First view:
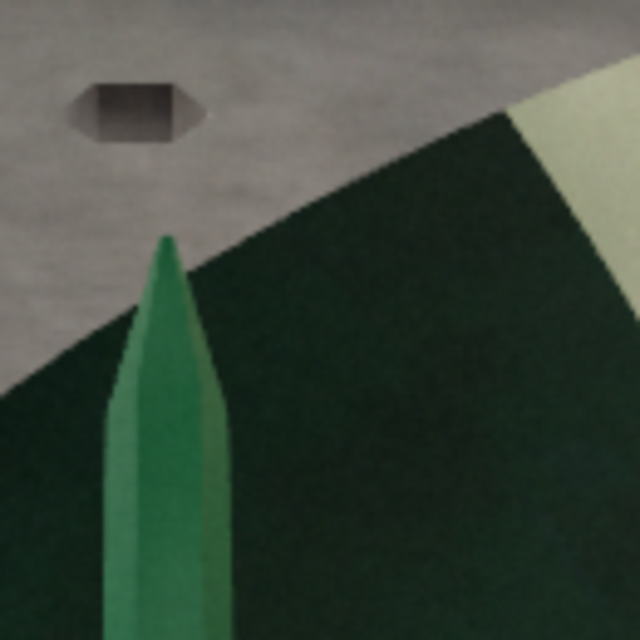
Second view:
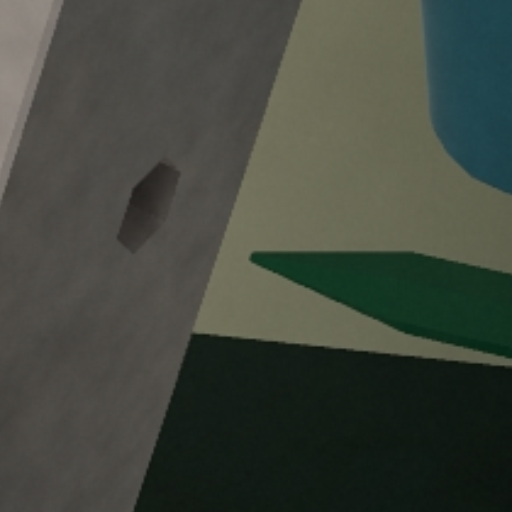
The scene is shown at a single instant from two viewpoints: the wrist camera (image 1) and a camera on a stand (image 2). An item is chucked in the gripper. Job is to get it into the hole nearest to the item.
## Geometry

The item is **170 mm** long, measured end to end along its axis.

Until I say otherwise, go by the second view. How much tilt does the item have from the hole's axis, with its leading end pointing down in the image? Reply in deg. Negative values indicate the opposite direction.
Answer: 11

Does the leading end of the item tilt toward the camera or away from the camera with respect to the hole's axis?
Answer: away

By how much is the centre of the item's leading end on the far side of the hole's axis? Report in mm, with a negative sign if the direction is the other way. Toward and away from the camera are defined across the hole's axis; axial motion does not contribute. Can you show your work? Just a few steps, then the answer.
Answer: The second view: leading end at x=252, y=257, hole at x=149, y=205
The first view: leading end at x=166, y=239, hole at x=134, y=114
Let g be the gap along the axis, d the offset away from the second view's camera, and s the offset downward in the second view
s ≈ 0.0 mm
In the second view it looks 10.1 mm out along the axis: 0.92 g + 0.39 d = 10.1
In the first view it looks 2.0 mm across the axis (right is positive): 0.61 d - 0.79 s = 2.0
Solving: g = 9.6 mm, d = 3.3 mm
Answer: 3.3
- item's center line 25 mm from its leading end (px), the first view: x=167, y=510
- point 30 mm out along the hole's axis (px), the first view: x=138, y=488
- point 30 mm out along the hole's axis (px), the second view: x=440, y=350
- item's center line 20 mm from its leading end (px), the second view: x=438, y=299
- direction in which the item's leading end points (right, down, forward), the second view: [-0.72, -0.17, 0.67]
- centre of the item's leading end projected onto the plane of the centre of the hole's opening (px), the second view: x=162, y=211
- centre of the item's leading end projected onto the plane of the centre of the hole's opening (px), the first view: x=165, y=131
